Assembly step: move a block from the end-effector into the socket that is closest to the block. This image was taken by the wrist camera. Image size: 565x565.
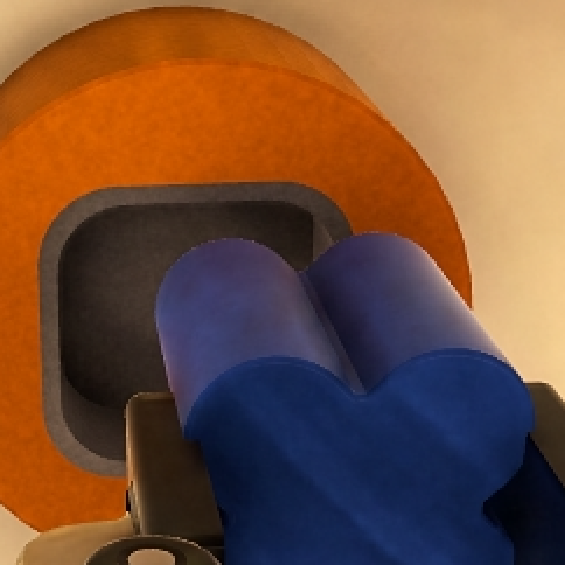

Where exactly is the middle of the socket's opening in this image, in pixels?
[195, 335]
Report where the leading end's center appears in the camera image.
[295, 368]
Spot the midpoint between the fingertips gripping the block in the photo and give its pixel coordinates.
[328, 457]
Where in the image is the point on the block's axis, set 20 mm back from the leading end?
[324, 435]
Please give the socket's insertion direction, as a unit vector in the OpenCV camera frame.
[0.01, -0.40, 0.92]
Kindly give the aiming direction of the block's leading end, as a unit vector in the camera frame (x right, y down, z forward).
[0.00, -0.41, 0.91]
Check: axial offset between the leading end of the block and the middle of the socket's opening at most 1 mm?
No
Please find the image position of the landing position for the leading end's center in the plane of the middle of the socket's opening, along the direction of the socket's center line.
[279, 326]
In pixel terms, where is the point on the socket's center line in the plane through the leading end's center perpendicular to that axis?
[206, 378]
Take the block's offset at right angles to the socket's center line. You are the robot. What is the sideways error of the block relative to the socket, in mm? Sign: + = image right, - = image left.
+11.1 mm
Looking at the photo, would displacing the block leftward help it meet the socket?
Yes
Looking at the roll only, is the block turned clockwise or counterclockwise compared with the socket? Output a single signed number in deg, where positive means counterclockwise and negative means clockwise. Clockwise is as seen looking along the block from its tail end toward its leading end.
1
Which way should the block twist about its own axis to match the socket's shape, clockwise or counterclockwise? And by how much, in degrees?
1° clockwise
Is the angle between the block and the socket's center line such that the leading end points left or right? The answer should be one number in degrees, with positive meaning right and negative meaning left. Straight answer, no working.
0
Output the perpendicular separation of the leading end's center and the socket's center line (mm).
11.4
